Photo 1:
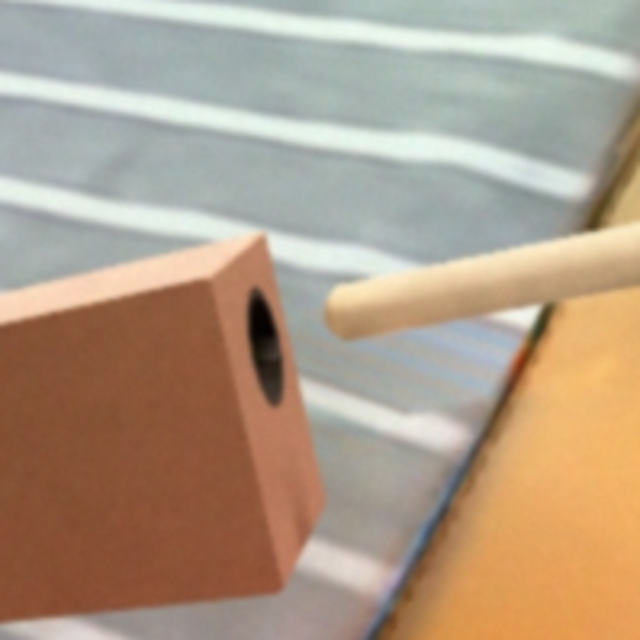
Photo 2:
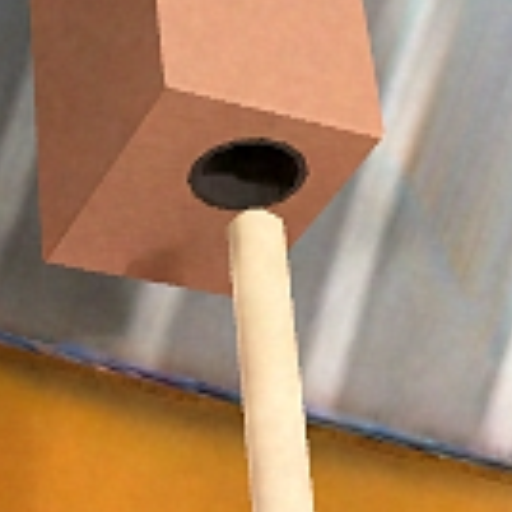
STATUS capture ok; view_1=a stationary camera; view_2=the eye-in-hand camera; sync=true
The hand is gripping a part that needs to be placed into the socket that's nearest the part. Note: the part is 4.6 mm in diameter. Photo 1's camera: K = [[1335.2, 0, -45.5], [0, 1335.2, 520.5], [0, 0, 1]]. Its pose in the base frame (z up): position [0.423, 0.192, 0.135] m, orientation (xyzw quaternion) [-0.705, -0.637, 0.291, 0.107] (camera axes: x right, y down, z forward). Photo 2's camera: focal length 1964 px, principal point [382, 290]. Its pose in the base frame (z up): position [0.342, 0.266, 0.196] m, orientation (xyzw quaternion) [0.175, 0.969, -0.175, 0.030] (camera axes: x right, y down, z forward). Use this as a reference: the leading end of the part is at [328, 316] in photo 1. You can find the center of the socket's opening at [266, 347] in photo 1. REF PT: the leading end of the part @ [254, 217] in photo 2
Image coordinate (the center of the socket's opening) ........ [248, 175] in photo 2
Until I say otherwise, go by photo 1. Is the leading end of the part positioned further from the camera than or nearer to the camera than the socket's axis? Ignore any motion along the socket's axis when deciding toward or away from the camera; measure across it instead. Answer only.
nearer
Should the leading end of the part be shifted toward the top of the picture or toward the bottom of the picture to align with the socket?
down
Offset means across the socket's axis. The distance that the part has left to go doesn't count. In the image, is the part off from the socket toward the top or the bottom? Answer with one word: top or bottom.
top
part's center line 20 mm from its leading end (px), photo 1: [594, 263]
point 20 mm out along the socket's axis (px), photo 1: [516, 298]
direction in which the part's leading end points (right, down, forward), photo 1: [-0.86, 0.12, 0.50]
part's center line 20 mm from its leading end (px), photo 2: [274, 426]
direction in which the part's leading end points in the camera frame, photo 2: [-0.11, -0.83, 0.55]
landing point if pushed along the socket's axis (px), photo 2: [247, 162]
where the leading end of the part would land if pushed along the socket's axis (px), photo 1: [259, 330]
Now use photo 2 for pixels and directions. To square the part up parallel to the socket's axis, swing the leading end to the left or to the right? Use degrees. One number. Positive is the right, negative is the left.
-1
